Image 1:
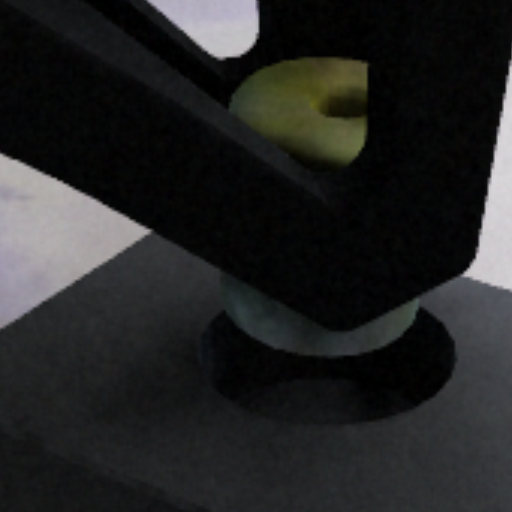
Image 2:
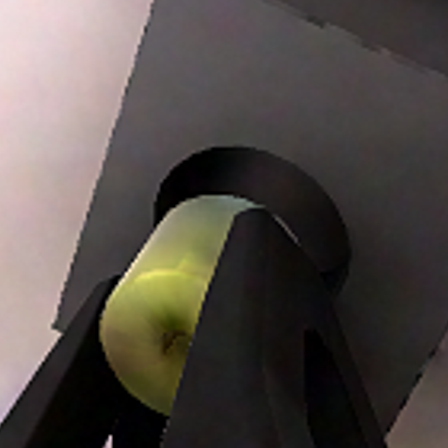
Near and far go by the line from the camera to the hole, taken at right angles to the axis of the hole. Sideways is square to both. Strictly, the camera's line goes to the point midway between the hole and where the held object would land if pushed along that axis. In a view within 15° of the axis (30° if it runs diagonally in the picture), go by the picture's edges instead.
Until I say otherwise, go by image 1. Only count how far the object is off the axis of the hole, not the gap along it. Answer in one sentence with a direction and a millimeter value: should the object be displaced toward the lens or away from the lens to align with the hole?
It should be displaced 1.2 mm toward the lens.
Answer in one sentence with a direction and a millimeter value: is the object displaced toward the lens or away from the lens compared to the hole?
It is displaced 1.2 mm away from the lens.
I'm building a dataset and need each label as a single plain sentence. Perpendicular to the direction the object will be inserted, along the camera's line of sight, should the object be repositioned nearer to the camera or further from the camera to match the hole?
It should be repositioned nearer to the camera.
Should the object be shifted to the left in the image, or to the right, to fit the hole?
It should be shifted to the right.
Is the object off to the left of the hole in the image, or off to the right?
It's off to the left.
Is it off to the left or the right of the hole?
left
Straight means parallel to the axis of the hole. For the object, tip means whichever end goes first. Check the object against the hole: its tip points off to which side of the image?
Left
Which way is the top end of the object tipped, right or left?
It's tipped right.
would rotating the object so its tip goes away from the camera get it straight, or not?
no
